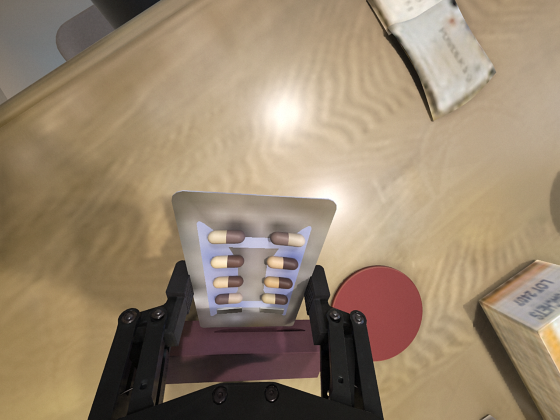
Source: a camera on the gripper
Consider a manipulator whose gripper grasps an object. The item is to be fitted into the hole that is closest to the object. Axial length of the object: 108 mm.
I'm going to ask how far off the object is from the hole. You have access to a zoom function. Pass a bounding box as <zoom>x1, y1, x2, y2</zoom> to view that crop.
<zoom>90, 120, 370, 400</zoom>
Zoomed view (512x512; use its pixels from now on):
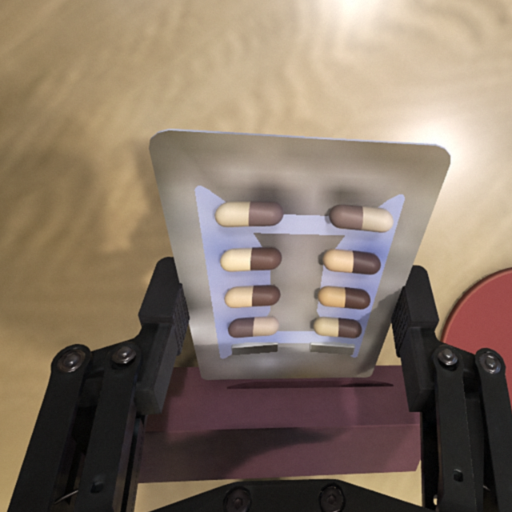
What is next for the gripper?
Swing the object's rear end 10° away from the viewer, pivoting on its leading end. Shift the object 8.6 mm to the right. Then guide it straight in.
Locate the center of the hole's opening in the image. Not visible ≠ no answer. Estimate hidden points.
(312,384)
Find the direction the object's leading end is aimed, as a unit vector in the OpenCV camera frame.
[-0.12, 0.75, 0.65]
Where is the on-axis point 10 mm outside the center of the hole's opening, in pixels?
(314,367)
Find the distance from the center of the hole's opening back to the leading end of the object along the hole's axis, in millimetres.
3.1 mm
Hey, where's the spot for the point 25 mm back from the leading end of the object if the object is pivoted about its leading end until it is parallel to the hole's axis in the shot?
(292,332)
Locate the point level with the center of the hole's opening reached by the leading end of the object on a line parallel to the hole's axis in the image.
(288,383)
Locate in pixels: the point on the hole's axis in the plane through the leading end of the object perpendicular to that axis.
(312,379)
